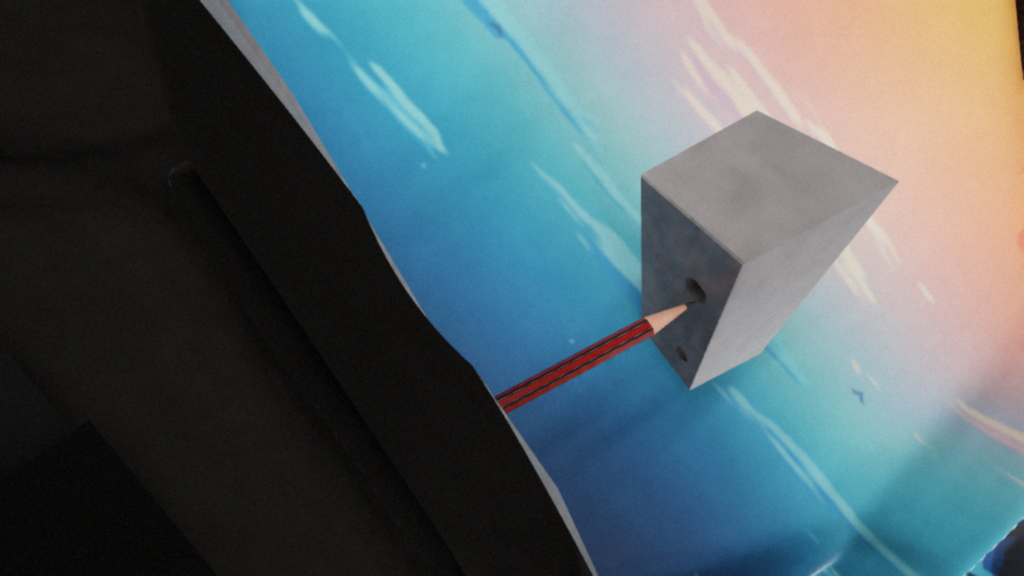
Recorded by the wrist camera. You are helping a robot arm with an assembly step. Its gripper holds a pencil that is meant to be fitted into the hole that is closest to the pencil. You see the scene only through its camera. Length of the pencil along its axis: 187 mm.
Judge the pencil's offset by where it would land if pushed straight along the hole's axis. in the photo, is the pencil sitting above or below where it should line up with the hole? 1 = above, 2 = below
2
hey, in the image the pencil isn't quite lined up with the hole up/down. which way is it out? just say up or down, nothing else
down
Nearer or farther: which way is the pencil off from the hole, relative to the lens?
Farther
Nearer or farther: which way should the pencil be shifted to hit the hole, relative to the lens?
Nearer
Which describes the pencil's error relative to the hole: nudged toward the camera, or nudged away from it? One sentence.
It's nudged away from the camera.
